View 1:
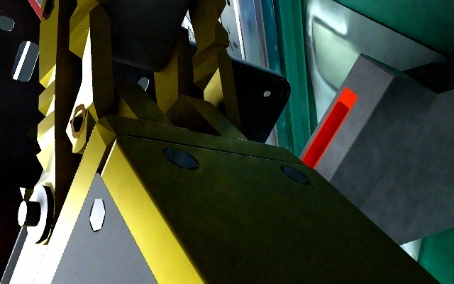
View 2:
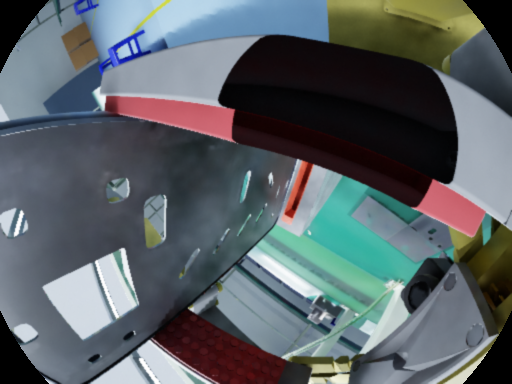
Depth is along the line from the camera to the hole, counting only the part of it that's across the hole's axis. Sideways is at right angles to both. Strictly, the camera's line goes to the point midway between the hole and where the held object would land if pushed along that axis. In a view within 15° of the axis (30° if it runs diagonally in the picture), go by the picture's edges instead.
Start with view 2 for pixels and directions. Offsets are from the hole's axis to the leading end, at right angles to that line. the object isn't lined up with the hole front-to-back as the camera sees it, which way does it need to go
forward, toward the camera
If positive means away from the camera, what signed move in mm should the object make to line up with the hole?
-1 mm
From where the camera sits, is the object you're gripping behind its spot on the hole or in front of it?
Behind
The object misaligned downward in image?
No
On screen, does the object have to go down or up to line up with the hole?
Down
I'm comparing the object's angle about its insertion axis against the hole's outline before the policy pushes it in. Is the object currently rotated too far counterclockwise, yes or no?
Yes.
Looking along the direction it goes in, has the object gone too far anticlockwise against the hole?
Yes
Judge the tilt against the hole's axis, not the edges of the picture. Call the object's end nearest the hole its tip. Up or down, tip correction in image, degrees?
Down 3°
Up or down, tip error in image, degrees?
Up 3°
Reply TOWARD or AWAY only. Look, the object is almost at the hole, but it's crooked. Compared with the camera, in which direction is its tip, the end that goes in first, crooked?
AWAY
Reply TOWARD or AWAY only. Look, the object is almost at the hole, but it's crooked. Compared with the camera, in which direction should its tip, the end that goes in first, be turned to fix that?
TOWARD
